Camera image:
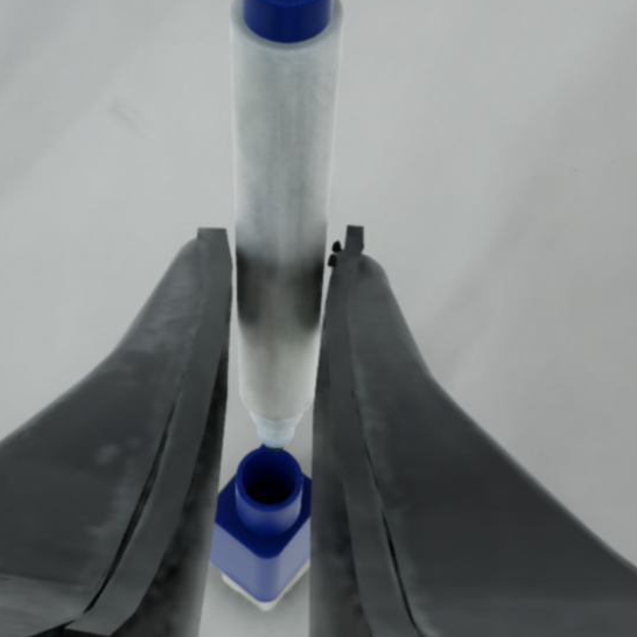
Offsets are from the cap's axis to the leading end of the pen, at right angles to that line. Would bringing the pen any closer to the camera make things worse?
No
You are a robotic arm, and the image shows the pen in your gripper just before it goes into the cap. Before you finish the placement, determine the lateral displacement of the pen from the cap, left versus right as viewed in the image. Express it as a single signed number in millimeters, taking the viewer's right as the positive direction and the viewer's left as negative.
+0.7 mm
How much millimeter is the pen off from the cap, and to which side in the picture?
0.7 mm to the right
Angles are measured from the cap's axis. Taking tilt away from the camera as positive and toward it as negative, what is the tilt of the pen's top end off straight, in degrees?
+3.8°
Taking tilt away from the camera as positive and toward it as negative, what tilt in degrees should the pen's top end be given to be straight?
-3.8°
